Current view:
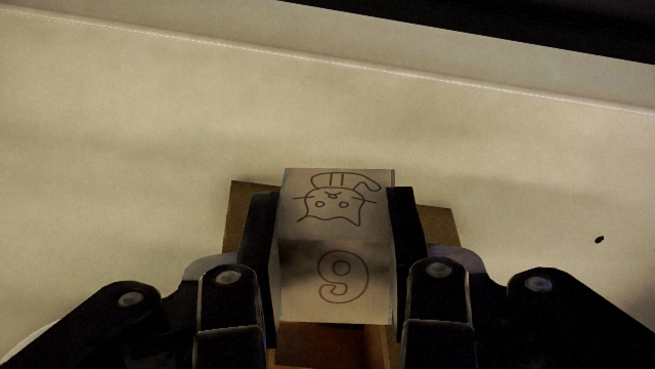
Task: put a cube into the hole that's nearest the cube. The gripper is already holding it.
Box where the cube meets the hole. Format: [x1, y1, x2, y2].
[180, 99, 450, 369]
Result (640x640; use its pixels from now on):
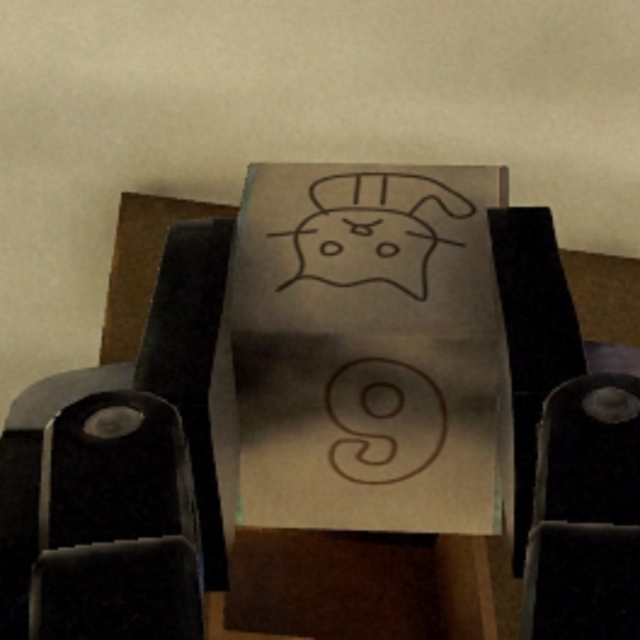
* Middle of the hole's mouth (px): [351, 540]
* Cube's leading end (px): [375, 438]
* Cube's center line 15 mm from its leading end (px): [372, 343]
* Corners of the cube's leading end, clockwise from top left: [264, 351], [502, 357], [501, 538], [234, 529]
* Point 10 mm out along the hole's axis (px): [367, 484]
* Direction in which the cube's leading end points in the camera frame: [0.03, 0.80, 0.60]
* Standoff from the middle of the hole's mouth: 17.7 mm
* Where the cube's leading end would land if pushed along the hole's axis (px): [347, 538]
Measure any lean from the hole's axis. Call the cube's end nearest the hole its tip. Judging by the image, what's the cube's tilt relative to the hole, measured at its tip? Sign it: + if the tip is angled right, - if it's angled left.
12.5°
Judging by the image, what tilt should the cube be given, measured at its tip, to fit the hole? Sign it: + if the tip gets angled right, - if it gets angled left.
-12.5°
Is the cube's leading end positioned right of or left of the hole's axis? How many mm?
0.5 mm left
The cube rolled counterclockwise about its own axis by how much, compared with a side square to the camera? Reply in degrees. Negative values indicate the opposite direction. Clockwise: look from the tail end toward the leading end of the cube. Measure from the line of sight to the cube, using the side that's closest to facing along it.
-4.8
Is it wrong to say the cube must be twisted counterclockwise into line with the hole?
No
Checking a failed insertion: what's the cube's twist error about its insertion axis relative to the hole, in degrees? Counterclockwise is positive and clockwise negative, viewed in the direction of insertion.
-6.2°
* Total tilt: 12.8°
